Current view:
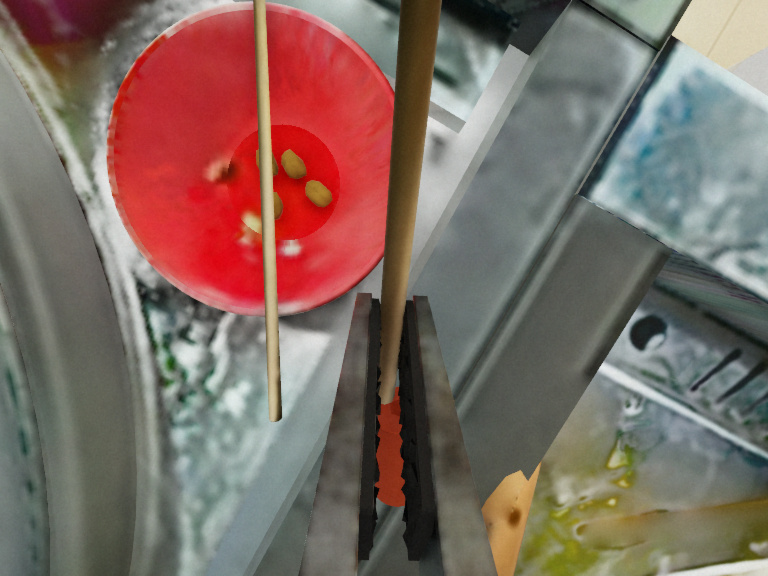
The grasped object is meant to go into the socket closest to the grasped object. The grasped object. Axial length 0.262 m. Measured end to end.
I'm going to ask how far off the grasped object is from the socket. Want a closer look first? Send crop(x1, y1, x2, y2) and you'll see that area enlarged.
crop(300, 340, 480, 520)
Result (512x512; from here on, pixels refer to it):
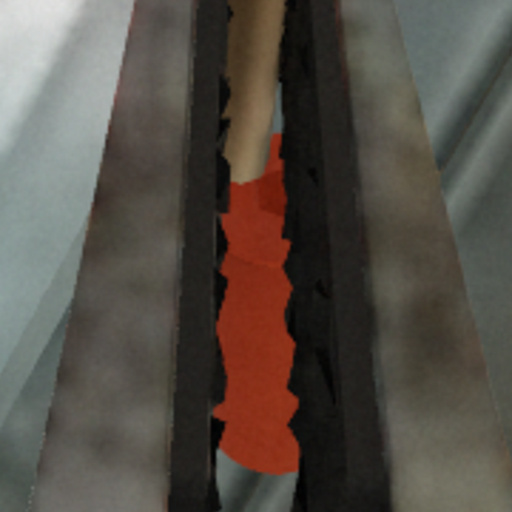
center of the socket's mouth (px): [280, 192]
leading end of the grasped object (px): [239, 164]
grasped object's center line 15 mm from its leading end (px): [247, 84]
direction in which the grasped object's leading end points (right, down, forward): [-0.05, 0.79, 0.61]
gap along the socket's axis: 11 mm
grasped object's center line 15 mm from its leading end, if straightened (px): [240, 65]
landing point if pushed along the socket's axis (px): [239, 233]
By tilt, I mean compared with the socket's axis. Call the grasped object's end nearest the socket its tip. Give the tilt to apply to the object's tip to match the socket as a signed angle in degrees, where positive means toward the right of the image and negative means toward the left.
+3°
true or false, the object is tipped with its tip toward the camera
false
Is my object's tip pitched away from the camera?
Yes.
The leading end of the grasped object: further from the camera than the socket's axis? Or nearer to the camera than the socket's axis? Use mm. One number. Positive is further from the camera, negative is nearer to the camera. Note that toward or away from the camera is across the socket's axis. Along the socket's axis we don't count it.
-7
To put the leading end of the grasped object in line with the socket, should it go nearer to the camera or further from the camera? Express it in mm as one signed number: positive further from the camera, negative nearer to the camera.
7
